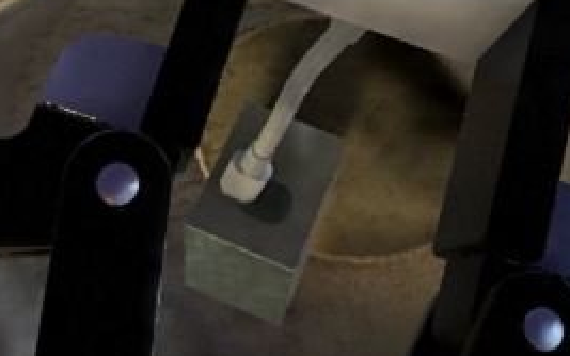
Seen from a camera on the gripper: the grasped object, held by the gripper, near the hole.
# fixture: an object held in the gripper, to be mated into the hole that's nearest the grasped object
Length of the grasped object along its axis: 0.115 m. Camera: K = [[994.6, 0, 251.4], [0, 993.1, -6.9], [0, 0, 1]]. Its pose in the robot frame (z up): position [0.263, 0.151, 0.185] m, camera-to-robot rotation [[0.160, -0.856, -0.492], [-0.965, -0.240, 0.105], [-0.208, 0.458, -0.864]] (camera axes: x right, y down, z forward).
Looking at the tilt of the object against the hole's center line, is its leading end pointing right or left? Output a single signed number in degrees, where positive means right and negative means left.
-11

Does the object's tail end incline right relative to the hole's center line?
Yes

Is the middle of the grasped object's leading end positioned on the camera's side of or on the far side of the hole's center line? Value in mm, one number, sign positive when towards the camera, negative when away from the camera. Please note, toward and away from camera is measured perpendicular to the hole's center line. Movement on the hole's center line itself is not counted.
1.1

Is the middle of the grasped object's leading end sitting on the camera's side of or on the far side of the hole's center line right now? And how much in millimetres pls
1.1 mm to the camera's side

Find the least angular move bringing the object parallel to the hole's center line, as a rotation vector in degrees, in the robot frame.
[-5, 2, 10]

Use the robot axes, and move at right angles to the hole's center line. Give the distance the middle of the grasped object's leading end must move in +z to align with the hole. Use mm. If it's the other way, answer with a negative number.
-1.9

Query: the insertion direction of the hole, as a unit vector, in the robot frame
[-0.90, 0.00, -0.44]

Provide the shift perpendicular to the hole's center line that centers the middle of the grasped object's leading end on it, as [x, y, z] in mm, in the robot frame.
[0.9, -6.6, -1.9]

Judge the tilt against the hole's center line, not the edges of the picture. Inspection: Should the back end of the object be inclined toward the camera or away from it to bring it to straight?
The back end should be inclined 3° away from the camera.

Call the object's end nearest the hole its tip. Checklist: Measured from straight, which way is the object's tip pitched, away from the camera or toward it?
The tip is pitched 3° away from the camera.

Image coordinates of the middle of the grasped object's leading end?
(232, 196)

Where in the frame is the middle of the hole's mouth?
(263, 199)

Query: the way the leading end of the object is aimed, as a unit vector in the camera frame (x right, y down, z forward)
[-0.23, 0.49, 0.84]

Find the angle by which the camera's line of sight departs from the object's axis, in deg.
22

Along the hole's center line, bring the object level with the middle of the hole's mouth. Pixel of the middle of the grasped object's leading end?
(232, 199)

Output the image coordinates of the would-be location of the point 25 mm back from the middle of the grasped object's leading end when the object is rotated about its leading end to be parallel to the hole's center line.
(237, 146)

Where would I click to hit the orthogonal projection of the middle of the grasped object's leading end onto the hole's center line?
(264, 196)

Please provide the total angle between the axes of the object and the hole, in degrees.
11
